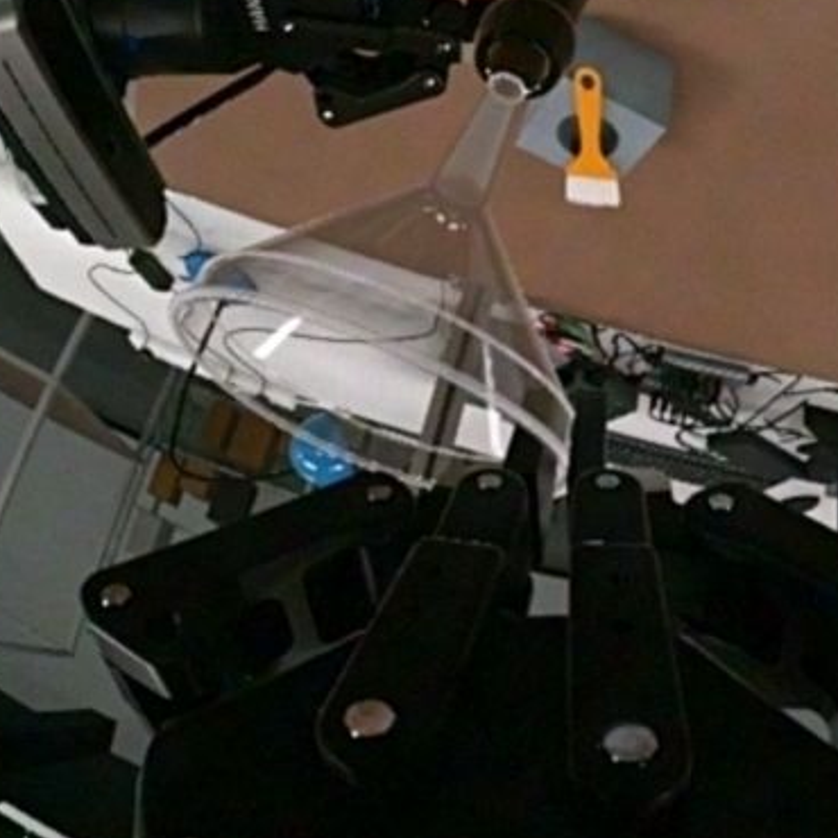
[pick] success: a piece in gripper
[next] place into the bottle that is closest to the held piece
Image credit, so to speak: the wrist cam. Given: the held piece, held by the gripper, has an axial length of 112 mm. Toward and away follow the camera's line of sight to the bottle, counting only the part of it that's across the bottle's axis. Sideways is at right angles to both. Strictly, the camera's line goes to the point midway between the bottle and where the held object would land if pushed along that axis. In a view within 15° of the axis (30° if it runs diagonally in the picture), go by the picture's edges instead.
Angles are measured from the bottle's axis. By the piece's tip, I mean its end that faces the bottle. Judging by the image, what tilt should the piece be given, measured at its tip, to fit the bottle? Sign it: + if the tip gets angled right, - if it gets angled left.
-3.5°

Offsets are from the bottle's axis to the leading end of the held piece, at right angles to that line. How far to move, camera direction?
2 mm toward the camera.

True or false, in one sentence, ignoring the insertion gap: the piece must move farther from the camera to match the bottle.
False, it must not move farther from the camera.

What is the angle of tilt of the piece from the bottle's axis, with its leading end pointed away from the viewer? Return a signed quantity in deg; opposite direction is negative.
-1.6

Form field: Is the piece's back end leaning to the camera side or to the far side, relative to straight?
The back end leans 1.6° to the far side.
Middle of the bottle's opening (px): (516, 66)
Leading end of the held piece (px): (507, 87)
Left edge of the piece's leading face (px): (489, 79)
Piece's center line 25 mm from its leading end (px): (480, 143)
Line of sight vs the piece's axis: 45.8 degrees
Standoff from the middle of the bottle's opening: 8 mm
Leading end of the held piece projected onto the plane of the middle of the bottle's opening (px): (513, 71)
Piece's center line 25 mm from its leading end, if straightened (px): (485, 144)
